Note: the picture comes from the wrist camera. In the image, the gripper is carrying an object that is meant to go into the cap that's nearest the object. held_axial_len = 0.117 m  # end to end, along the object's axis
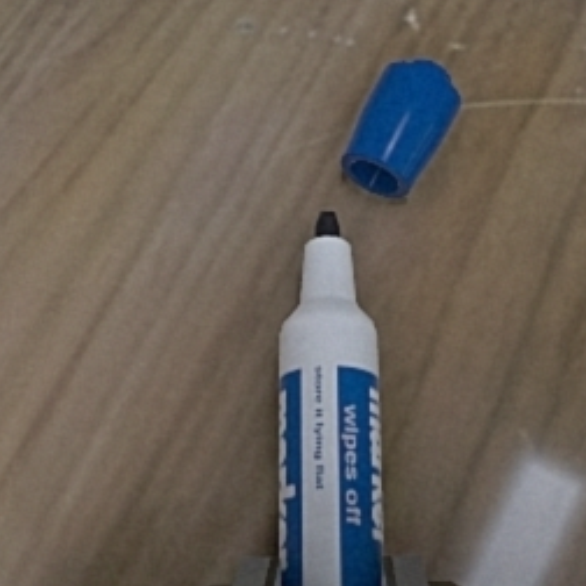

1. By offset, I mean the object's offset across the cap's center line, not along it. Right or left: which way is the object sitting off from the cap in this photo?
left
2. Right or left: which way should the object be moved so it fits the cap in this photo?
right
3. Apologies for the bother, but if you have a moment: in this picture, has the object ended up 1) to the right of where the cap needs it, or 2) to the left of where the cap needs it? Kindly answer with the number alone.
2
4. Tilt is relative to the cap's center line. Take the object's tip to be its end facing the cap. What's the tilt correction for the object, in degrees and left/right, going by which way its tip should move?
25° right
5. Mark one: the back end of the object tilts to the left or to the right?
right
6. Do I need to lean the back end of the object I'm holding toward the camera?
No.
